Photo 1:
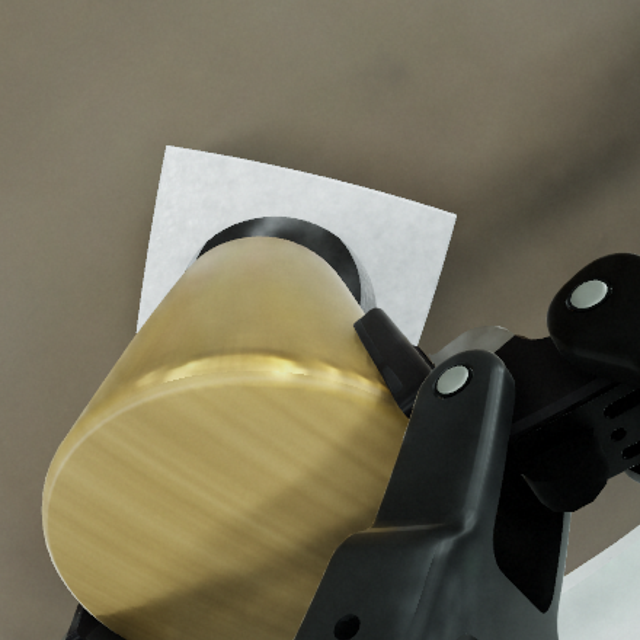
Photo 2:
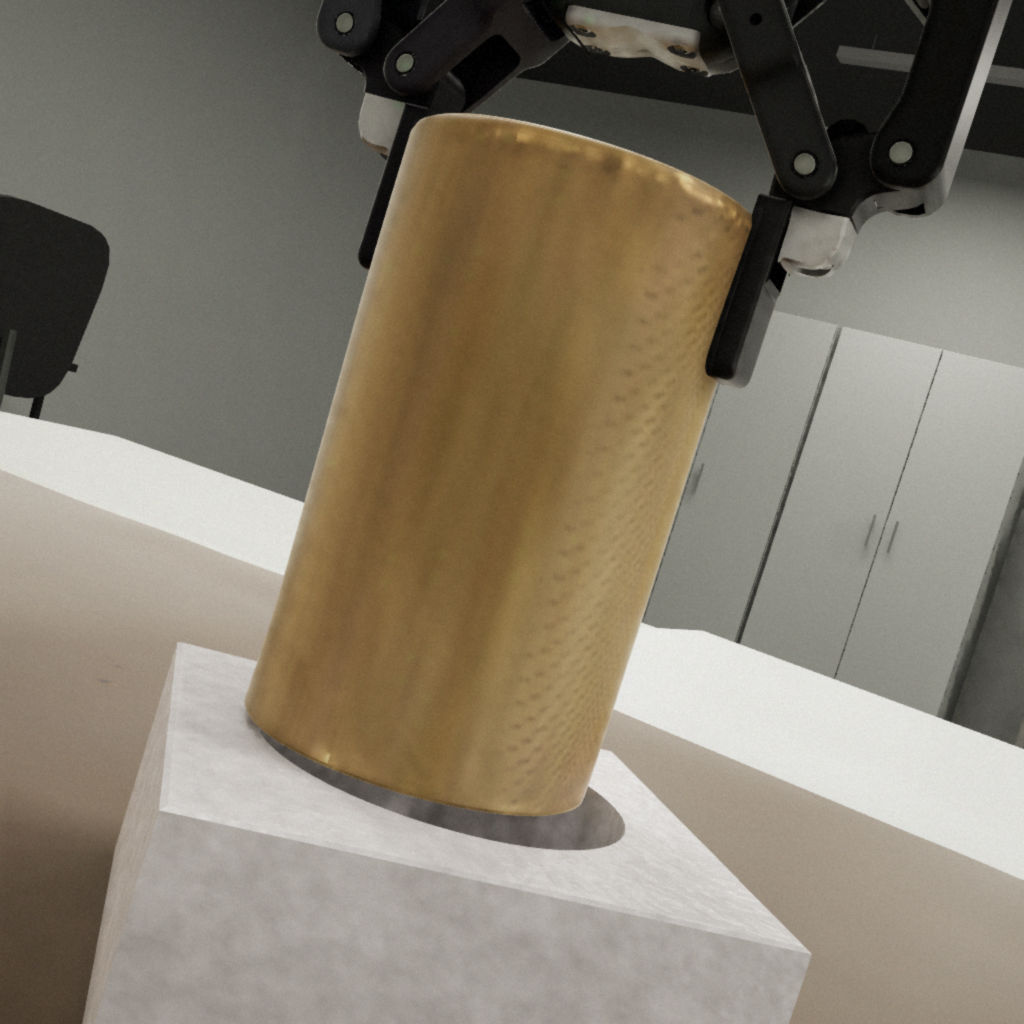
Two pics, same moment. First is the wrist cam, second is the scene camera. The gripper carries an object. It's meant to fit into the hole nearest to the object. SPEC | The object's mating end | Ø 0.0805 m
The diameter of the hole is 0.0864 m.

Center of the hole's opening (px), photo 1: (276, 317)
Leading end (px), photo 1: (260, 329)
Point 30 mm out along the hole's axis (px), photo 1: (277, 341)
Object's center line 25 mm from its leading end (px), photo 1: (260, 351)
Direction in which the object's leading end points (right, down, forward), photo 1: [0.02, -0.36, 0.93]
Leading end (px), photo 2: (414, 747)
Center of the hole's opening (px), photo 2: (442, 767)
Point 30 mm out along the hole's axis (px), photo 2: (482, 639)
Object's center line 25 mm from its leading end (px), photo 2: (446, 642)
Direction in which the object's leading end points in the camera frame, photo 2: [-0.30, 0.95, 0.07]
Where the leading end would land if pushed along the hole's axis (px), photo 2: (412, 753)
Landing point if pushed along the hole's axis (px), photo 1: (260, 328)
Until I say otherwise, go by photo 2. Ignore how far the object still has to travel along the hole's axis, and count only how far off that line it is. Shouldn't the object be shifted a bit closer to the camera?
Yes
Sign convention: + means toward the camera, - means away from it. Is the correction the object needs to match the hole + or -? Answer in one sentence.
The correction is +.
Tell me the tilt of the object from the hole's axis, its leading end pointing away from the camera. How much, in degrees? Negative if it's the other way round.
1
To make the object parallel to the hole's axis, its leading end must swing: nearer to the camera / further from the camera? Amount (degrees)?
1° nearer
